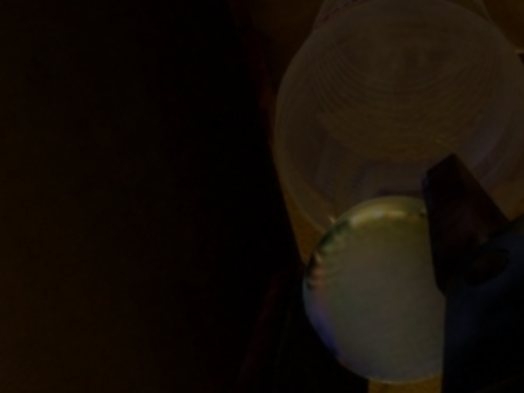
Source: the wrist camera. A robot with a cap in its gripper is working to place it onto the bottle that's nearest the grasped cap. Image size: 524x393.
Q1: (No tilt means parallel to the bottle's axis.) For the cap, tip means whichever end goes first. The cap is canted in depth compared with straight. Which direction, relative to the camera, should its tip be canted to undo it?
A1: Toward the camera

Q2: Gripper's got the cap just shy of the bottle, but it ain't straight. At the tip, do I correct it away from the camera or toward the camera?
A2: Toward

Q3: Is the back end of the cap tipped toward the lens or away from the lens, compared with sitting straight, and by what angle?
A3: Toward the lens, 18°

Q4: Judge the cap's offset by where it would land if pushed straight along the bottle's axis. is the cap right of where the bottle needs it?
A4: no

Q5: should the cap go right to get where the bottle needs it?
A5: yes

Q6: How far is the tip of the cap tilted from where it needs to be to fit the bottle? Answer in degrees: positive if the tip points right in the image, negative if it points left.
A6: +8°

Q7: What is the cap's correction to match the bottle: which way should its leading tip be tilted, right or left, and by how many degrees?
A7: Left, 8 degrees

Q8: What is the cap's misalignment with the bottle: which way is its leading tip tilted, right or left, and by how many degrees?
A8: Right, 8 degrees
